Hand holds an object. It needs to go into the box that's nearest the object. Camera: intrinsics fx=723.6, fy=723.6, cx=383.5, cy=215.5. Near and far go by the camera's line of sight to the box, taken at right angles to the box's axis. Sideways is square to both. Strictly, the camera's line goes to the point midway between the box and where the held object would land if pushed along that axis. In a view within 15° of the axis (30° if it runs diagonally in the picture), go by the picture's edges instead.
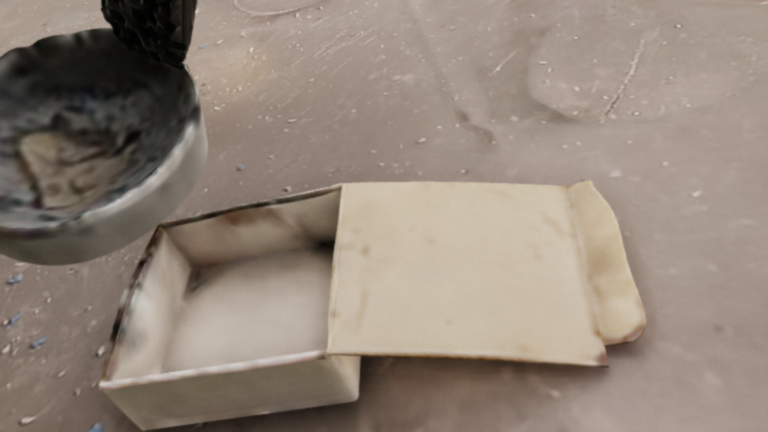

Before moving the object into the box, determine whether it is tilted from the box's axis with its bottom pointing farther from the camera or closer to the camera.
farther
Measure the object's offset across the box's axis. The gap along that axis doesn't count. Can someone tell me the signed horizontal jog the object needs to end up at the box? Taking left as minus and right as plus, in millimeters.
+12 mm
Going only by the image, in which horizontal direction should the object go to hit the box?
Rightward
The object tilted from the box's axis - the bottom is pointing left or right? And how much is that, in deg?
left, 4 degrees
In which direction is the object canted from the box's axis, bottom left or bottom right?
left
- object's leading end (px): (85, 167)
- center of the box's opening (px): (231, 278)
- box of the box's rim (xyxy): [101, 186, 343, 386]
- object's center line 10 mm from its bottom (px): (65, 134)
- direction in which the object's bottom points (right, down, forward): [0.05, 0.57, 0.82]
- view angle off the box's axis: 51 degrees
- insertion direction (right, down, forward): [0.29, 0.70, 0.65]
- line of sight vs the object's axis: 45 degrees
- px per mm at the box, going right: 4.4
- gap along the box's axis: 39 mm
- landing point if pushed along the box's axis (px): (179, 293)
